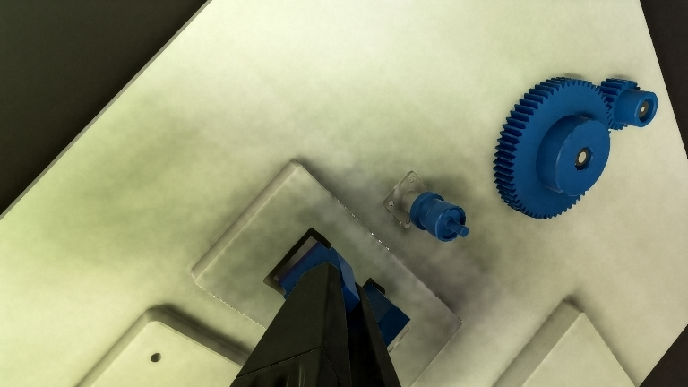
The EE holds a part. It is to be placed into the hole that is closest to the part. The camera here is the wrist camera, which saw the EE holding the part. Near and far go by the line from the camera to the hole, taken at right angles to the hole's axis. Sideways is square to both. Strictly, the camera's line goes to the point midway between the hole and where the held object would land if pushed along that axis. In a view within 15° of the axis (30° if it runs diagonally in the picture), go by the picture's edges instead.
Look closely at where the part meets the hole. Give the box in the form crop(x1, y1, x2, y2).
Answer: crop(250, 190, 350, 290)
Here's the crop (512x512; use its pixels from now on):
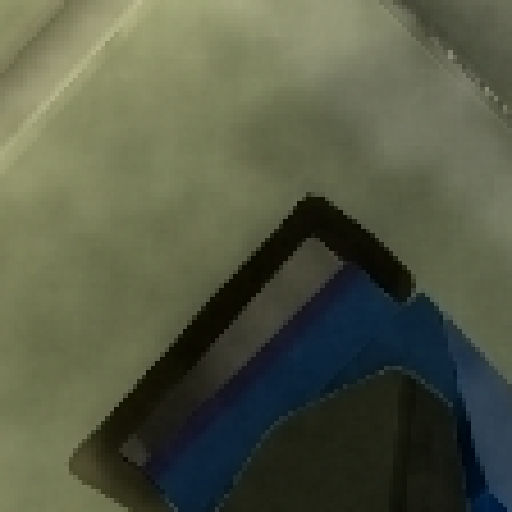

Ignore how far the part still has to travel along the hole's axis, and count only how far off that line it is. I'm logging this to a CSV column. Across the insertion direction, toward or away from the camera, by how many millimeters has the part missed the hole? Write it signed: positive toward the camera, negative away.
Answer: 3

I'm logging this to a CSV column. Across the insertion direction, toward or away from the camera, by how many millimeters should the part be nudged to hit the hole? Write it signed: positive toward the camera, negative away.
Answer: -3

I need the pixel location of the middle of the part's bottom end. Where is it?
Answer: (275, 391)

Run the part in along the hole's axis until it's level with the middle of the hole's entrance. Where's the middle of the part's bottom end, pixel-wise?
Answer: (232, 343)

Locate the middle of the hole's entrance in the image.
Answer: (249, 370)

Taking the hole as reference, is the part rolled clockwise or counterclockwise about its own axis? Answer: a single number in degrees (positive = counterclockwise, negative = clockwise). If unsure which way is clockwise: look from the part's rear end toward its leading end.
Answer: -5

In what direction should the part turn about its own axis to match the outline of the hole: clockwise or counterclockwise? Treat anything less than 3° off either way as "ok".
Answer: counterclockwise

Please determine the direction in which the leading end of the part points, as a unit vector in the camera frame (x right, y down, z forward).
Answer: [-0.48, -0.32, 0.82]

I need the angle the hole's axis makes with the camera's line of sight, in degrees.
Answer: 36°
